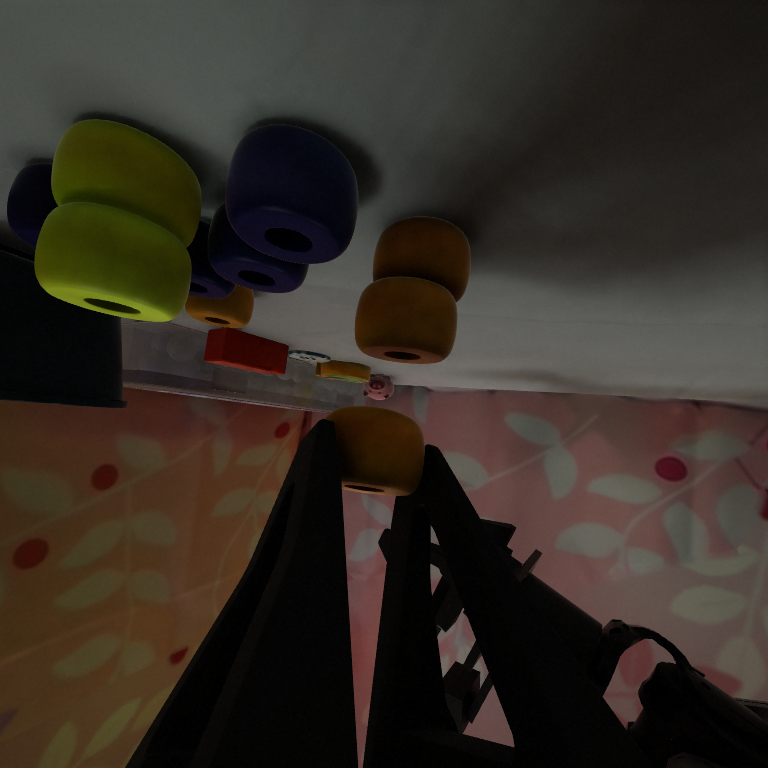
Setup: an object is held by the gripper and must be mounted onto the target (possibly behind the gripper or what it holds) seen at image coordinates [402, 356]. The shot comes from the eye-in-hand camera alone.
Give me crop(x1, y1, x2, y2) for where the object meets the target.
crop(210, 260, 480, 530)
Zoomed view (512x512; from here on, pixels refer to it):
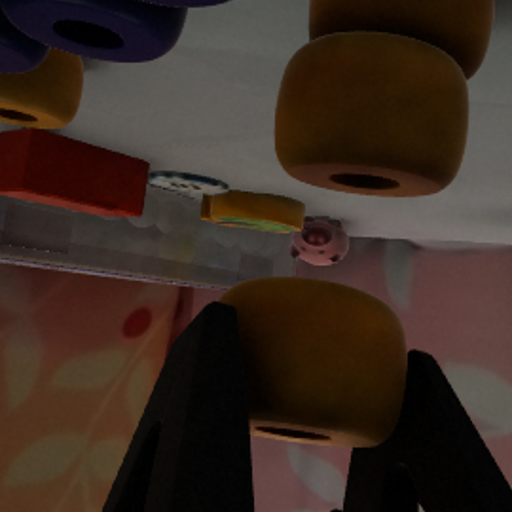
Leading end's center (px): [312, 303]
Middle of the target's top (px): [364, 182]
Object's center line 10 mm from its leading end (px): [302, 371]
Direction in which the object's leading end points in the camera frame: [0.13, -0.92, 0.38]
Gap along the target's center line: 18.6 mm
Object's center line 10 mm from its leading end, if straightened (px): [304, 372]
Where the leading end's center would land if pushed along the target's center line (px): [327, 177]
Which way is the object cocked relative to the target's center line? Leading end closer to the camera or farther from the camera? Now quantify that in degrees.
16 deg farther
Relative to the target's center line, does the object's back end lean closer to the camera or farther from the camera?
Closer
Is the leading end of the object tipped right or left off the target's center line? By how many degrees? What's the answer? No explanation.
1 deg right
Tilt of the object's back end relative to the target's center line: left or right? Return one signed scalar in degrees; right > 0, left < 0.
-1
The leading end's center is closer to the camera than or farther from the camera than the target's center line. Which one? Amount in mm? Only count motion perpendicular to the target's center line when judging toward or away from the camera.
0.4 mm closer
